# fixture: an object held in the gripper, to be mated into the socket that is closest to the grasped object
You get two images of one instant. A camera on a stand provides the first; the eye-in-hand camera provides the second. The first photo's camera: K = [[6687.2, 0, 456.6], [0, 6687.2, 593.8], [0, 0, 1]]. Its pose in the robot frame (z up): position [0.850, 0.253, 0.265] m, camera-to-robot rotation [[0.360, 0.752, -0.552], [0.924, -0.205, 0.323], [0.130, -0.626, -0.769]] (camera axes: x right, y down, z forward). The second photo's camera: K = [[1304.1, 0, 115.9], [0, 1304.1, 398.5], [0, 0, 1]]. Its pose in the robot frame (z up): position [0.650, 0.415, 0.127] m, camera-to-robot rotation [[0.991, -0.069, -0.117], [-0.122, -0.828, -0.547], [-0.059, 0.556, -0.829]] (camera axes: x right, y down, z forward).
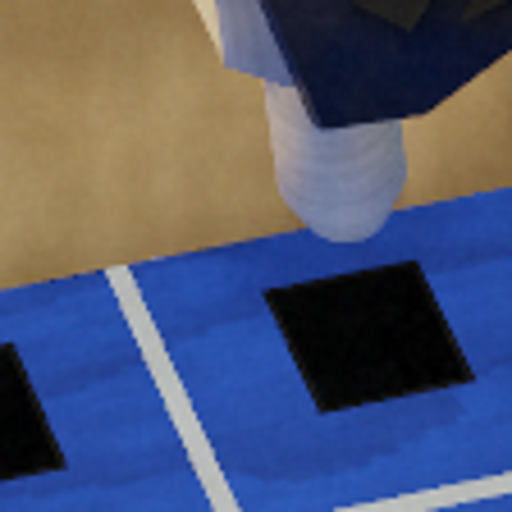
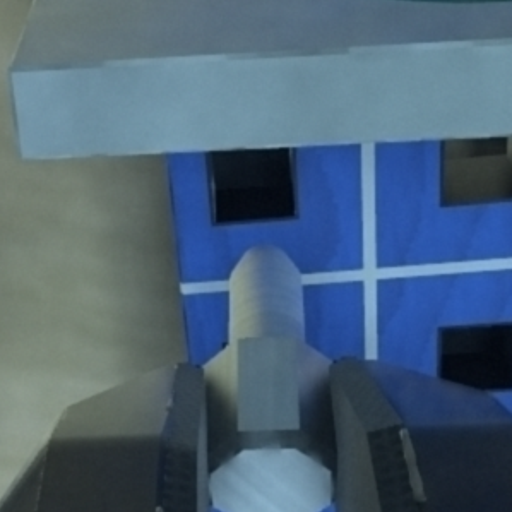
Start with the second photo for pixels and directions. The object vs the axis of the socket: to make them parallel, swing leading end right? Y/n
no
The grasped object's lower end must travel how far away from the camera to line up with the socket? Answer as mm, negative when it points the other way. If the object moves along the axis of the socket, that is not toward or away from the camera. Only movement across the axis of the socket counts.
-2.8
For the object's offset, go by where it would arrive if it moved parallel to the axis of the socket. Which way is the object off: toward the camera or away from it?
Away from the camera, 2.8 mm.
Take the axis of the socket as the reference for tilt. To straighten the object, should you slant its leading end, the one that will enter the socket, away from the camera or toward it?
away
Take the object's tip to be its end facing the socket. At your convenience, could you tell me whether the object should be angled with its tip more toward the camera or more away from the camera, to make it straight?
Away
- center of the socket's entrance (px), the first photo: (368,336)
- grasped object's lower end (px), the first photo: (347,213)
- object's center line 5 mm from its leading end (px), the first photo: (338,148)
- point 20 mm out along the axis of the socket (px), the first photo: (417,66)
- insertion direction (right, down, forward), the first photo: [-0.13, 0.63, 0.77]
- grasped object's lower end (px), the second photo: (264,260)
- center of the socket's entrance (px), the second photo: (252,182)
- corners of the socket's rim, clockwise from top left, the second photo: (208,148), (291,140), (295,216), (214,223)
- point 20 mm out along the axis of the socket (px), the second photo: (258,283)
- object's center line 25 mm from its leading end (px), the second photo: (270,469)
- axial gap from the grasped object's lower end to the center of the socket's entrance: 10.8 mm
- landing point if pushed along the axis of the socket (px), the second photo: (261,208)
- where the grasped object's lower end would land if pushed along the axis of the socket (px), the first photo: (322,356)
